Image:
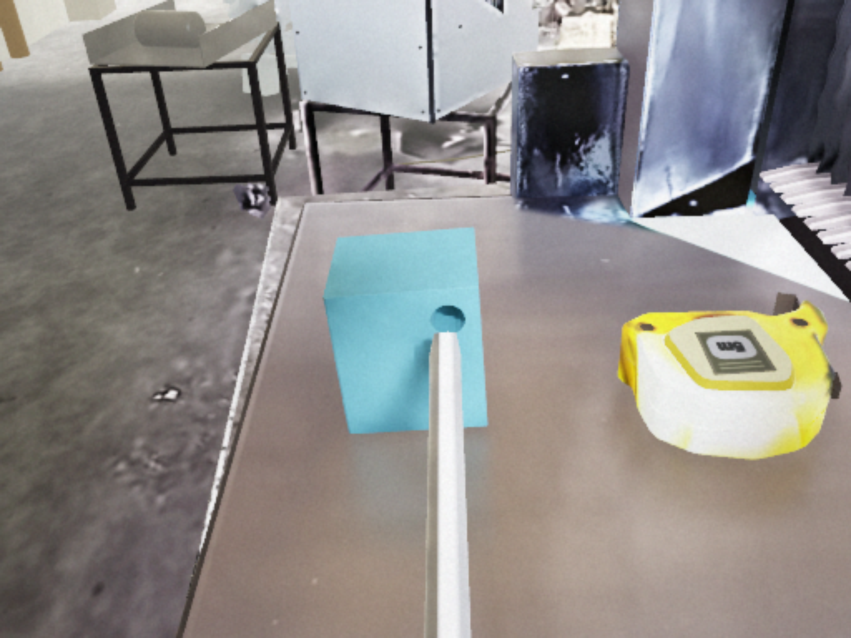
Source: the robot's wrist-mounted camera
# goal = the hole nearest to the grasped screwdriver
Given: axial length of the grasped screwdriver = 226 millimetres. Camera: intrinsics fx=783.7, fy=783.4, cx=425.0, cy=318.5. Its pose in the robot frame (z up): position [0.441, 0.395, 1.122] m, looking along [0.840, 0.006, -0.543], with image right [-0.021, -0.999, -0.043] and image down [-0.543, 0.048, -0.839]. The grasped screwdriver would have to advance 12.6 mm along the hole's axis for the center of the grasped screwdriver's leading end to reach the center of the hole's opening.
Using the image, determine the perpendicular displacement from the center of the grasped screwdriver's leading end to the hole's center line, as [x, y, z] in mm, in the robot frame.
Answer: [0.0, -0.6, -3.9]
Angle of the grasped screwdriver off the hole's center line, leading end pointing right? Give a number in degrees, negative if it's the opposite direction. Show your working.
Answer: Leading end at x=445, y=333
50 mm back along its center line: x=442, y=456
If it were straight, that would be at x=446, y=462
The difference has a component of 3.2 px left
At about 4.63 px/mm, that's 3.2 / 4.63 = 0.7 mm
Its tail end leans asin(0.7 / 50) = 1° that way, so its leading end points right
So: +1
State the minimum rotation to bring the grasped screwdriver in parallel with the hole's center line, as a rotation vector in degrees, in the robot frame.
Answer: [0, -2, 1]
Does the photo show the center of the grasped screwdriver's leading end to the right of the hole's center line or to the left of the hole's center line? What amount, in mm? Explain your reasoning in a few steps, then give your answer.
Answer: Leading end at x=445, y=333, hole at x=447, y=319
Gap along the axis ≈ 12.6 mm
Pushed straight in, it lands at x=444, y=308
Its miss has a component of 2.4 px left
Scale that way ≈ 3.51 px/mm
Offset = 2.4 / 3.51 = 0.7 mm
So: 0.7 mm left
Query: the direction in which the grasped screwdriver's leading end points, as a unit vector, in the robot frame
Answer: [1.00, -0.05, -0.03]
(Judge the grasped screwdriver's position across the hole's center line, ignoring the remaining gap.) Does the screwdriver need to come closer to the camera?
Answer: No.
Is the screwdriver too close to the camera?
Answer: Yes.
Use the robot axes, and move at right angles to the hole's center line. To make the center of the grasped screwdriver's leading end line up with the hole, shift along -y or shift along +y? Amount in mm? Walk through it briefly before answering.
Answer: Move right ≈ 0.7 mm, along [-0.04, -1.00, -0.02]
Move to the far side ≈ 3.9 mm, along [0.00, 0.02, -1.00]
y: 0.7 × -1.0 + 3.9 × 0.02 = -0.6 mm
So: 0.6 mm -y
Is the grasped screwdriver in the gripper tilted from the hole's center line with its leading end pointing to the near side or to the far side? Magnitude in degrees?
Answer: 2° to the far side
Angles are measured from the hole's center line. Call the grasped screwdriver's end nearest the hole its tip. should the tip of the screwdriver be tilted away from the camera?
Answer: no
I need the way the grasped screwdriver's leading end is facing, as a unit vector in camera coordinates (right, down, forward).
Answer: [0.03, -0.52, 0.86]
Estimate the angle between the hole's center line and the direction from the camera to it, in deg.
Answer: 33
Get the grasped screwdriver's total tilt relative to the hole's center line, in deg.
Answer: 2
